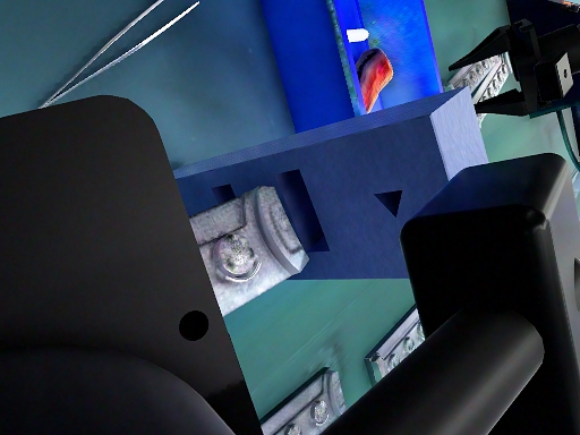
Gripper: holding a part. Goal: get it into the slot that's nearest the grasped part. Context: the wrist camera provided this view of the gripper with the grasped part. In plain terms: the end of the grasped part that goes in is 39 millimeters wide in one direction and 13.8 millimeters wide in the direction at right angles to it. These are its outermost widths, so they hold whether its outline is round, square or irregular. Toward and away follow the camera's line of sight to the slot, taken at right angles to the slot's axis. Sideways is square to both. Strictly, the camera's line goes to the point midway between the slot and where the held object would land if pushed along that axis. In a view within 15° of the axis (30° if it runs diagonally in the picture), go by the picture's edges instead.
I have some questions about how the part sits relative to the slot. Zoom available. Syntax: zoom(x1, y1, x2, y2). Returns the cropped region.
zoom(150, 110, 360, 320)
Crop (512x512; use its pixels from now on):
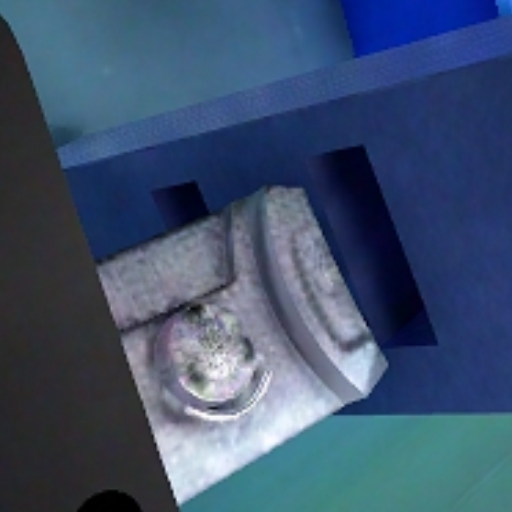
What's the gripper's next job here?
Tilt the part's tail end 9 deg toward the bottom of the picture and 5 deg nearer to the camera, pivoting on its leading end. Twist it 14 deg clockwise, as seen from its tail end. Then slide it straight in.
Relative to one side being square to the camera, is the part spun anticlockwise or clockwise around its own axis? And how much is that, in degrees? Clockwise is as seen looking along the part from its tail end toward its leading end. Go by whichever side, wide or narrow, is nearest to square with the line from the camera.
clockwise, 1 deg
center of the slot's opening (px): (371, 251)
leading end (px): (323, 286)
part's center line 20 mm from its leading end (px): (237, 330)
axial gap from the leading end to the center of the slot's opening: 14.7 mm
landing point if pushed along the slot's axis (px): (370, 250)
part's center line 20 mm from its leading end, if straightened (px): (252, 341)
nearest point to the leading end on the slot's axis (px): (325, 287)
